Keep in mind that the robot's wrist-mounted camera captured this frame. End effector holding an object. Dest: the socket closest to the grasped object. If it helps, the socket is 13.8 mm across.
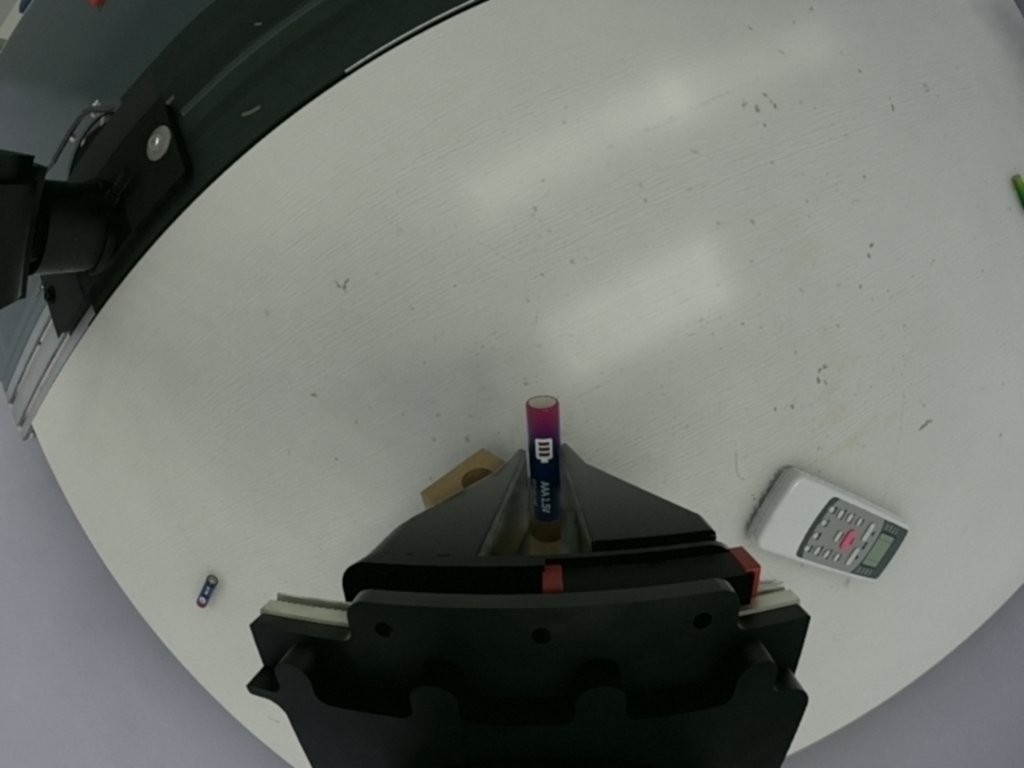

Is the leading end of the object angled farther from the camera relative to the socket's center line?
no
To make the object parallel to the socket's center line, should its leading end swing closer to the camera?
no
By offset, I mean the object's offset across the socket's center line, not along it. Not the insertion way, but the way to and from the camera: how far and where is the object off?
1.7 mm too far from the camera
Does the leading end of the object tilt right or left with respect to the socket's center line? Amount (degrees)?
1° right
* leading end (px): (547, 516)
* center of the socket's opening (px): (548, 527)
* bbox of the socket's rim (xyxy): [528, 512, 567, 542]
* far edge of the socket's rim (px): (547, 511)
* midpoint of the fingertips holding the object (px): (546, 485)
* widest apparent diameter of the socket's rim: 39 px
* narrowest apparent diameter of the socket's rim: 31 px
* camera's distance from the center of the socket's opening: 15.8 cm
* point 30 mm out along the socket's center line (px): (546, 467)
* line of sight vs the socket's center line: 37°
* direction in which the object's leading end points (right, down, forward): [0.08, 0.91, 0.41]
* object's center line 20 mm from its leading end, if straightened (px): (546, 476)
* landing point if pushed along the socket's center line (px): (547, 523)
